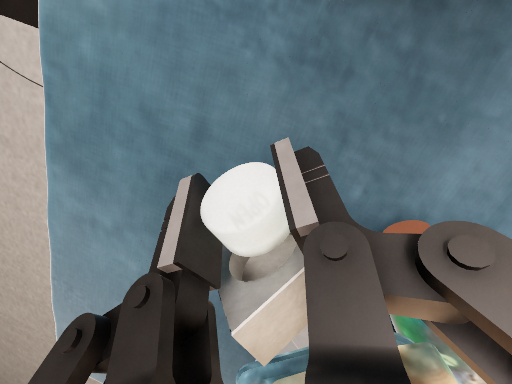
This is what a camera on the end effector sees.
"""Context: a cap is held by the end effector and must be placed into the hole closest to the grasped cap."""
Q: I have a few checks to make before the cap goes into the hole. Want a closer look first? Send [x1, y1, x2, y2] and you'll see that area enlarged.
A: [190, 160, 370, 340]
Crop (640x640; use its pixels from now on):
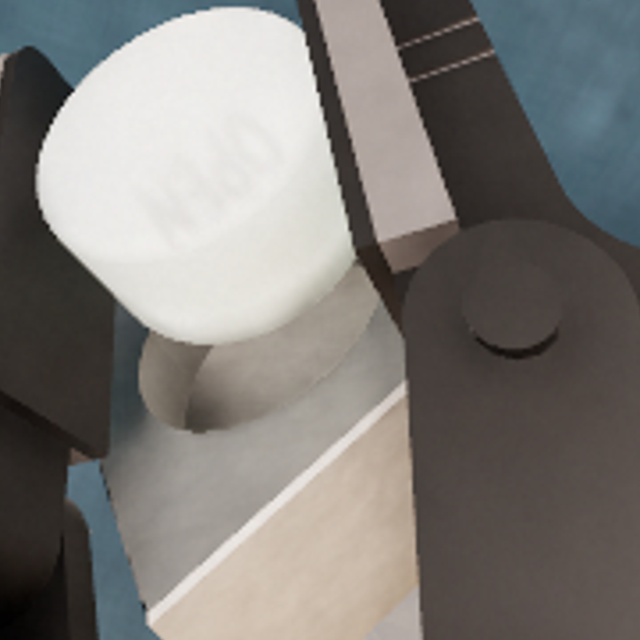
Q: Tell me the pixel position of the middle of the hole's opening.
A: (256, 307)
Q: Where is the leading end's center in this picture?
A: (238, 210)
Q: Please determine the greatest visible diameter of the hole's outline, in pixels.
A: 288 px
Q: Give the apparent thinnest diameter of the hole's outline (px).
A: 165 px
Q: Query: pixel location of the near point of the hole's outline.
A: (310, 388)
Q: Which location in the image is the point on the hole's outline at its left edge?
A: (141, 394)
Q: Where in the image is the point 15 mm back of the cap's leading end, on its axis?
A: (176, 123)
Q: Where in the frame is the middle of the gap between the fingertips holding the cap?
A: (192, 97)
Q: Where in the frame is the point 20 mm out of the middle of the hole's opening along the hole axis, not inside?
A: (157, 174)
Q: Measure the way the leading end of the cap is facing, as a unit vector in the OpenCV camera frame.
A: [0.40, 0.64, 0.66]
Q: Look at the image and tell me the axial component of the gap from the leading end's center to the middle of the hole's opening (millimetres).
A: 11 mm
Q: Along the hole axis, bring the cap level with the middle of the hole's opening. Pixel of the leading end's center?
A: (288, 280)
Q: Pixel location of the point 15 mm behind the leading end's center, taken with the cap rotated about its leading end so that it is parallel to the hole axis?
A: (161, 102)
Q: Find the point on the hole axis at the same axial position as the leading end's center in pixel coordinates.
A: (204, 237)
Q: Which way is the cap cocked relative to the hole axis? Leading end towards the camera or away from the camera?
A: Away
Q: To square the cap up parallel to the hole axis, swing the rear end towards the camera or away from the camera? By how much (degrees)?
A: Away, 20°
